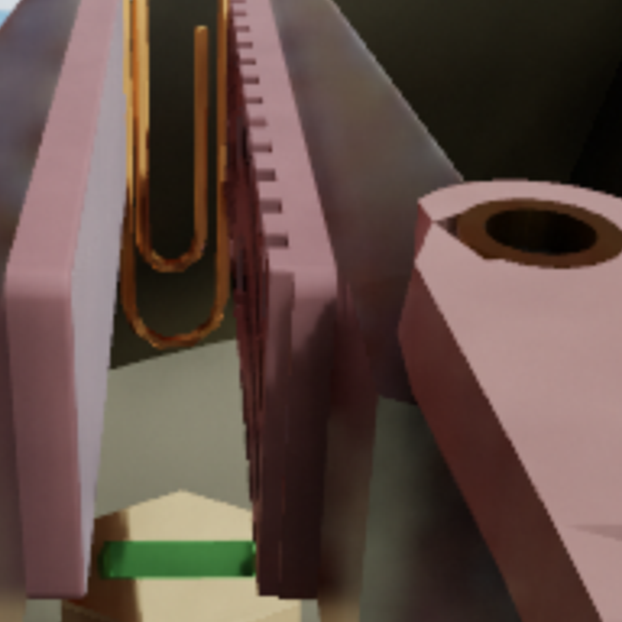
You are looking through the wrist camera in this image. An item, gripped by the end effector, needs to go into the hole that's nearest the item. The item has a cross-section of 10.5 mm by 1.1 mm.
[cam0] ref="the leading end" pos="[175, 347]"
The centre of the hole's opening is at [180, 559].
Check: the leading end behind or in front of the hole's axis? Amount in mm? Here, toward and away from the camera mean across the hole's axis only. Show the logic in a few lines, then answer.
Leading end at [175, 347], hole at [180, 559]
Gap along the axis ≈ 22.0 mm
Pushed straight in, it lands at [181, 540]
Its miss has a component of 18.1 px away from the viewer
Scale that way ≈ 5.62 px/mm
Offset = 18.1 / 5.62 = 3.2 mm
So: 3.2 mm behind
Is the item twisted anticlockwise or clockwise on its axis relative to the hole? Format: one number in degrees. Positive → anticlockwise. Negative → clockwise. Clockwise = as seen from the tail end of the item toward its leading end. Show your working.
Across its leading end, its midline runs from [139, 350] to [212, 344]
Matched to the hole, that would run from [138, 347] to [213, 347]
So it's rolled about 12° anticlockwise
So: 12
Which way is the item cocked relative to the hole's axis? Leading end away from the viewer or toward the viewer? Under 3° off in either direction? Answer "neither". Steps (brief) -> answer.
Leading end at [175, 347]
30 mm back along its center line: [174, 36]
If it were straight, that would be at [167, 37]
The difference has a component of 1.3 px away from the viewer
At about 2.11 px/mm, that's 1.3 / 2.11 = 0.6 mm
Its tail end leans asin(0.6 / 30) = 1° that way, so its leading end points toward the viewer
So: neither
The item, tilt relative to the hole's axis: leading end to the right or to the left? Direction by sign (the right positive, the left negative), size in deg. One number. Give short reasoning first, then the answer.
Leading end at [175, 347]
30 mm back along its center line: [174, 36]
If it were straight, that would be at [167, 37]
The difference has a component of 7.6 px to the right
At about 11.33 px/mm, that's 7.6 / 11.33 = 0.7 mm
Its tail end leans asin(0.7 / 30) = 1° that way, so its leading end points to the left
So: -1
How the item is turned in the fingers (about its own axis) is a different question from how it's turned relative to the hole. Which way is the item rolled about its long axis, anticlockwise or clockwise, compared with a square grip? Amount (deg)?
12° anticlockwise
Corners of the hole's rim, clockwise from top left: [105, 542], [256, 541], [258, 576], [101, 577]
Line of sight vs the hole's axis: 56°
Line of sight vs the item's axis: 66°
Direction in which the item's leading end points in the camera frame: [0.01, 0.94, 0.34]
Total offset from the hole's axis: 3.2 mm
